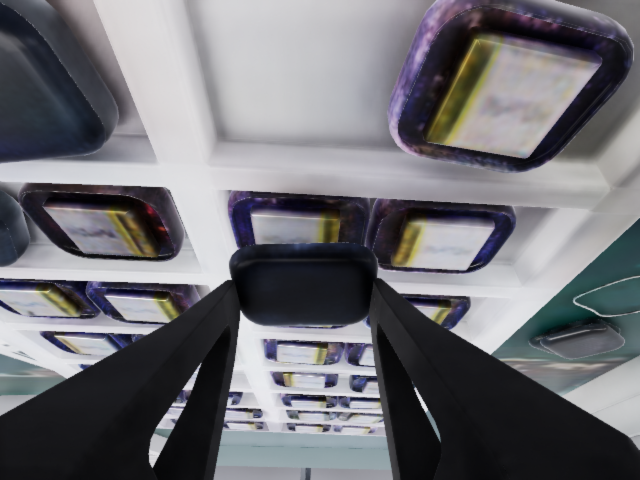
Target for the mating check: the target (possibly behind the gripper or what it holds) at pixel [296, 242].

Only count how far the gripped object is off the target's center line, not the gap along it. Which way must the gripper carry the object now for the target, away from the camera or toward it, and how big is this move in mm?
Toward the camera, 3 mm.
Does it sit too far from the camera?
Yes.
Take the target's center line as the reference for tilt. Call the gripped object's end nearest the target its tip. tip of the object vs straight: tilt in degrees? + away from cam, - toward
+10.5°
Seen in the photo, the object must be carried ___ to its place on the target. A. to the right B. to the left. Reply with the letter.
B
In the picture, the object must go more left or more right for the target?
More left
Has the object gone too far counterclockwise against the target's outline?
Yes
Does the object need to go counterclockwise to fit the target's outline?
No
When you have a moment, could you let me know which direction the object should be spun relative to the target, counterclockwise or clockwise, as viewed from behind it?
Clockwise
